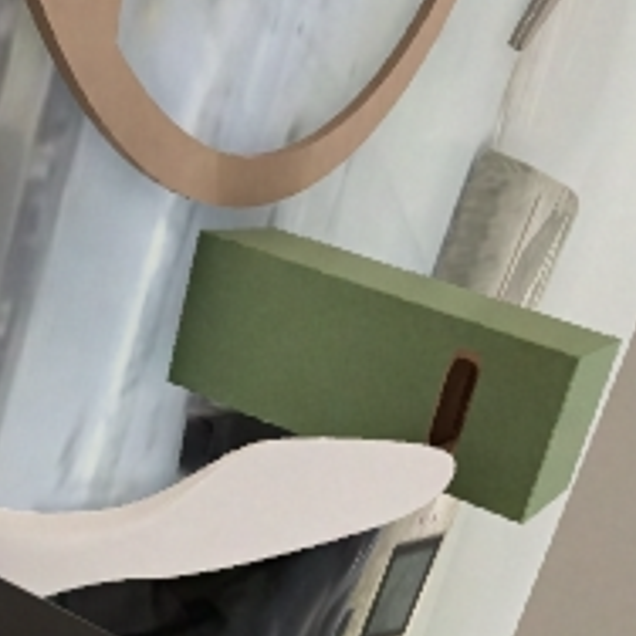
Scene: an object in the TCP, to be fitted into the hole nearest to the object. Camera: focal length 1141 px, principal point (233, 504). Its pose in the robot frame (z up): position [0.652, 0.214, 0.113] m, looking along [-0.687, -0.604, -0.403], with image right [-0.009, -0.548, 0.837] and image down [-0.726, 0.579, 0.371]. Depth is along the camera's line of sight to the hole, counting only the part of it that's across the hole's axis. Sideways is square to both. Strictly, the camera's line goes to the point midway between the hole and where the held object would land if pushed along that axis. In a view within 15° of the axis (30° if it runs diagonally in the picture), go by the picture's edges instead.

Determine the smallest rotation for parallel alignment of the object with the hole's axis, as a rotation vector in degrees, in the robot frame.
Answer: [5, -2, 7]

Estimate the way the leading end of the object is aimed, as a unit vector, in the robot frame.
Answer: [-0.53, -0.84, 0.10]

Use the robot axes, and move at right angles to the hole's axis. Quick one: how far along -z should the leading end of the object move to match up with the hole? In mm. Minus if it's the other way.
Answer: 7.2

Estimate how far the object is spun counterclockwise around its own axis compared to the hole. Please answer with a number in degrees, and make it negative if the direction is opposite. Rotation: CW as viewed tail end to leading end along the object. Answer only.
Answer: -13

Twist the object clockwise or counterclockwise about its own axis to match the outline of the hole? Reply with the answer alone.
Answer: Counterclockwise

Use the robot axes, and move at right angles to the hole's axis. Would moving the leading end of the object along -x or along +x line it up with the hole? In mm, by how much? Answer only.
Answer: 7.3 mm +x

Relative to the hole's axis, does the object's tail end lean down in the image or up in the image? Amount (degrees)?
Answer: 9° up

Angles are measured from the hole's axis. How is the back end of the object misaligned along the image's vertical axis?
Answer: Tilted up

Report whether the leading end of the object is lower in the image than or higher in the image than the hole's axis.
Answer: Lower
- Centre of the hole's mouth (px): (452, 407)
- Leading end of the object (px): (446, 480)
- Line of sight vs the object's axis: 23°
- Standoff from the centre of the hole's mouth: 15.1 mm
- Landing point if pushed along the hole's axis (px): (476, 463)
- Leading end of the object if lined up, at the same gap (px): (421, 420)
